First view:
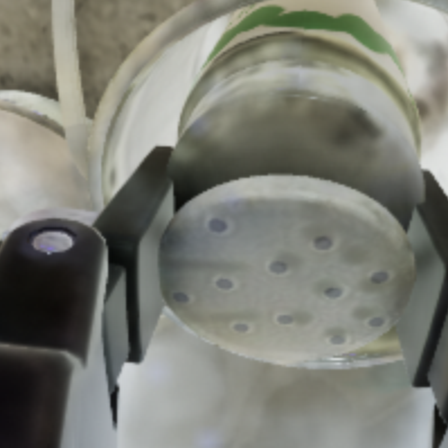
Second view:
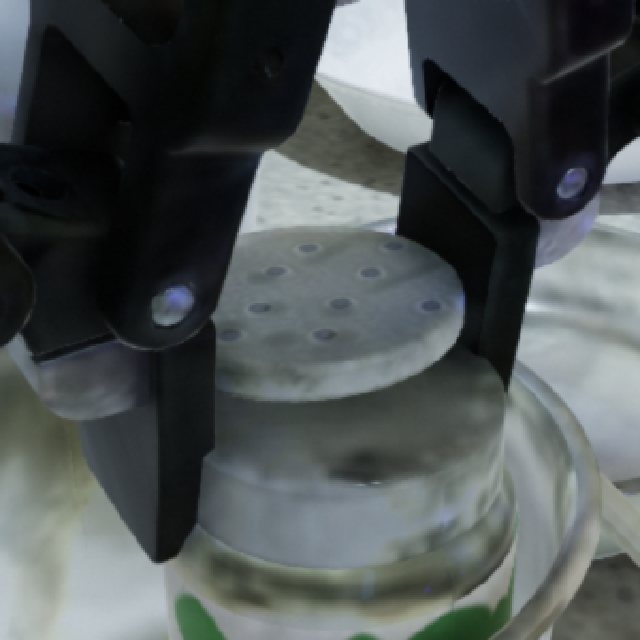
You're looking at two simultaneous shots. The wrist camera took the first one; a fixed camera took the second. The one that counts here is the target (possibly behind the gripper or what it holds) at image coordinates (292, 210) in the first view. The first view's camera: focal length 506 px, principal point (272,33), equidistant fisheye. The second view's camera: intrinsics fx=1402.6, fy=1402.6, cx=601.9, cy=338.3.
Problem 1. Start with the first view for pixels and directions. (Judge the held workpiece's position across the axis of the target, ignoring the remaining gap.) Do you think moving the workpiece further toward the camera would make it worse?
No

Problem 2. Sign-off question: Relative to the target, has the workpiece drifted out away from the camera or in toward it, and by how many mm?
Out away from the camera, 8.1 mm

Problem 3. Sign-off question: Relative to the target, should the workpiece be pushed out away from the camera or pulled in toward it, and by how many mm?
In toward the camera, 8.1 mm

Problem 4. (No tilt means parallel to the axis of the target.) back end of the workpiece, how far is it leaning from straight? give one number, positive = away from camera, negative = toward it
+3°

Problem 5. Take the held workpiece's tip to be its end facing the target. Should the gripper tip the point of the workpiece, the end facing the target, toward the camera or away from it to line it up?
Away from it
